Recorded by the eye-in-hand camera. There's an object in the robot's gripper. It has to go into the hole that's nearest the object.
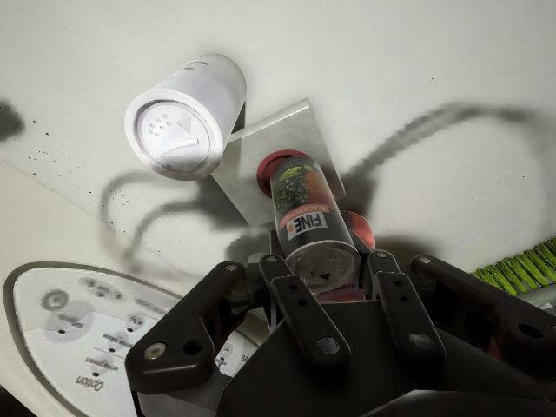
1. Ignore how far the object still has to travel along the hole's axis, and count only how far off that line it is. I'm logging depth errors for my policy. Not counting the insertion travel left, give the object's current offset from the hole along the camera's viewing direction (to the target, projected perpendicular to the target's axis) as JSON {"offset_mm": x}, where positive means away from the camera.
{"offset_mm": -1.9}
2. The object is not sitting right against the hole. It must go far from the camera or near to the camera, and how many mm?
Far from the camera, by 1.9 mm.
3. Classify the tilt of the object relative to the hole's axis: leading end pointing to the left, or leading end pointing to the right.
left
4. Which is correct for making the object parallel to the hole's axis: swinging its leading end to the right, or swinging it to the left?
right
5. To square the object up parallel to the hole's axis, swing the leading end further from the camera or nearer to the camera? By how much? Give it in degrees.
1 degree nearer
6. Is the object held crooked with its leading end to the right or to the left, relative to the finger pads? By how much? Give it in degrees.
3 degrees left
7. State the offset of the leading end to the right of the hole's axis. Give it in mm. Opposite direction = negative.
6.6
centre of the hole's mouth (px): [288, 178]
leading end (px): [296, 179]
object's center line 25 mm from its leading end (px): [301, 198]
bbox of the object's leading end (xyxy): [270, 155, 322, 200]
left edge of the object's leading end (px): [270, 181]
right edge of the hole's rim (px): [314, 178]
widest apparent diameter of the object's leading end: 53 px
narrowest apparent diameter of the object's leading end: 44 px
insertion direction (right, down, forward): [0.05, -0.65, 0.76]
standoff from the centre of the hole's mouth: 4.6 mm
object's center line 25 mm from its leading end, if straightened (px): [296, 199]
